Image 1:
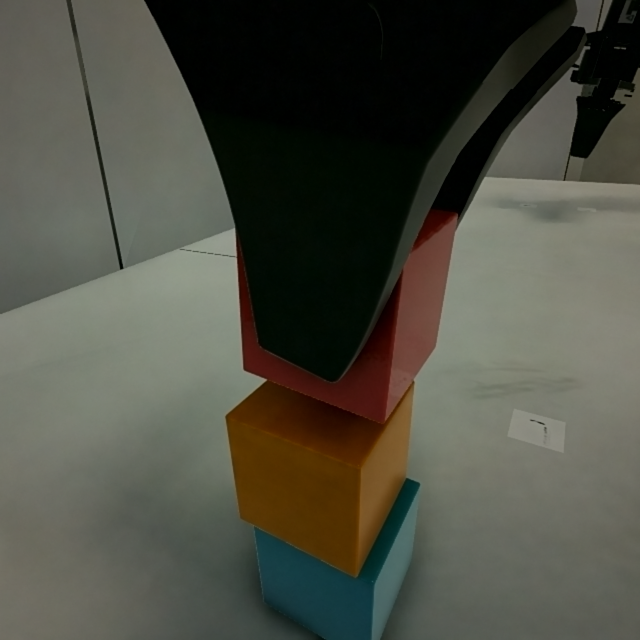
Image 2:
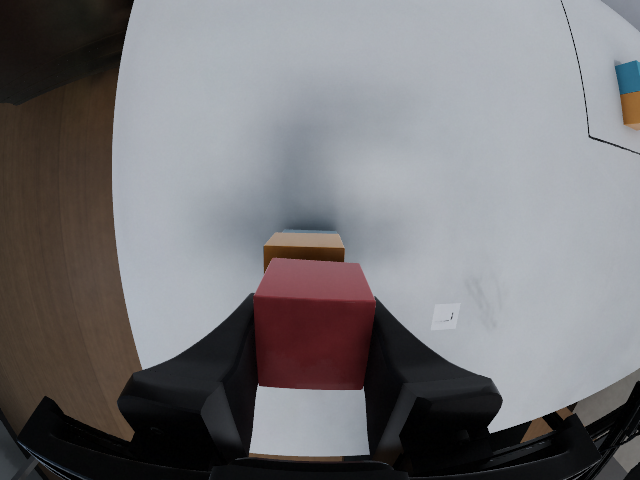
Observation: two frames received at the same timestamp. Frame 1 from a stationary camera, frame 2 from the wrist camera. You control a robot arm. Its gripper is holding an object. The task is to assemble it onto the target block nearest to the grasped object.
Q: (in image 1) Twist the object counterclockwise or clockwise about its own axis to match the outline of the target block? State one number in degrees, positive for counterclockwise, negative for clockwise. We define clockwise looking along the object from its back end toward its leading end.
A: 1

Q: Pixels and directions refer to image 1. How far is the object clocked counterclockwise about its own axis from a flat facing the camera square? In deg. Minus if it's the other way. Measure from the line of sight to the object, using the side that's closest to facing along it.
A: -25

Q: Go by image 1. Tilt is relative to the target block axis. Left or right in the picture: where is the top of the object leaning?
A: Right

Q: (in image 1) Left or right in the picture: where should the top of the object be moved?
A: Left

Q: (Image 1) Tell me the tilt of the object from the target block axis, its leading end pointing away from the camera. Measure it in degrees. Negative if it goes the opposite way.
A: 1

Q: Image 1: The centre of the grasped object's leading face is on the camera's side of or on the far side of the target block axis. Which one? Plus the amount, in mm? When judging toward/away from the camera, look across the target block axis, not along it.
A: Far side, 3.5 mm

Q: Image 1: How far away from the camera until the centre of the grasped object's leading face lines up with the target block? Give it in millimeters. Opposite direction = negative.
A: -3.5
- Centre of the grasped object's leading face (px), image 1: (344, 359)
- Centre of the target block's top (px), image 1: (324, 396)
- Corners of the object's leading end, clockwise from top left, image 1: (241, 371), (318, 314), (436, 348), (383, 426)
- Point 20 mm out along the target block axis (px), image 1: (323, 334)
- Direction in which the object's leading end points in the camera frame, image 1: [-0.03, 0.89, 0.46]
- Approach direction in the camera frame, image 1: [0.02, 0.90, 0.44]
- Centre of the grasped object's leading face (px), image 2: (314, 300)
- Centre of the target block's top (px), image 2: (303, 285)
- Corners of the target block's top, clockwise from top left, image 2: (262, 245), (345, 247), (341, 322), (264, 319)
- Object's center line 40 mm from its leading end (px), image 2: (313, 349)
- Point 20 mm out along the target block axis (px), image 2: (301, 301)
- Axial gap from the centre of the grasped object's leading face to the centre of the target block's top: 10.1 mm
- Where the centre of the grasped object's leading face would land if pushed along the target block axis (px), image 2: (314, 292)
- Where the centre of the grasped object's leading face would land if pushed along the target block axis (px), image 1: (344, 389)

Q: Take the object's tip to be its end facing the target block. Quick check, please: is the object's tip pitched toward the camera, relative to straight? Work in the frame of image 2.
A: Yes

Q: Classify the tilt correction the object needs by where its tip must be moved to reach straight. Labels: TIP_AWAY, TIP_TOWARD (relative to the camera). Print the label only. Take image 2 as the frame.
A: TIP_AWAY
